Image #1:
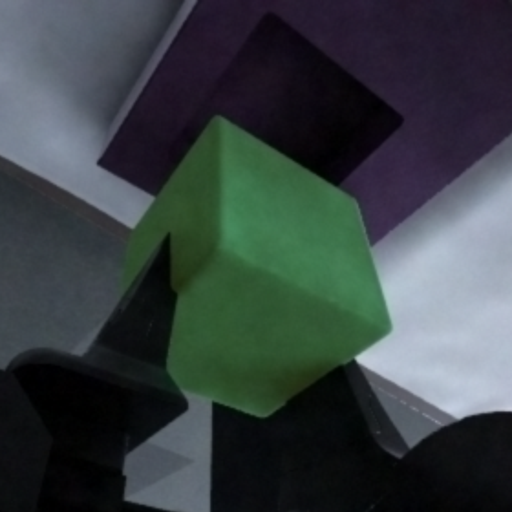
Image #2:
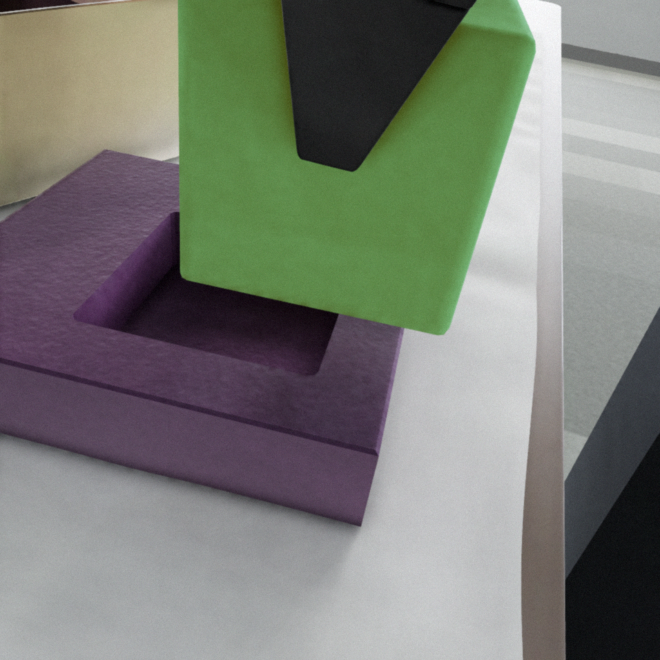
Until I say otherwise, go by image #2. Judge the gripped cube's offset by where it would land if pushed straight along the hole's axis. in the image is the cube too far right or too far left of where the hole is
too far right

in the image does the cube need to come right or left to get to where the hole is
left

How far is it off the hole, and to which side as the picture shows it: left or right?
26 mm to the right

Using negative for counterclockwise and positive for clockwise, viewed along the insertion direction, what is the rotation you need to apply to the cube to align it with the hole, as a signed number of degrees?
+2°

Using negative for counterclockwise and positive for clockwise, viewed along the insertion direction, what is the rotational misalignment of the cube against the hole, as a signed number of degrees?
-2°

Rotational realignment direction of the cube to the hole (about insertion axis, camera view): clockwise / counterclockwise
clockwise

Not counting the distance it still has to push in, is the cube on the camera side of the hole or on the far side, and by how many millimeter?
On the camera side, 5 mm.

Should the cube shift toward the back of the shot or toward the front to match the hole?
Toward the back
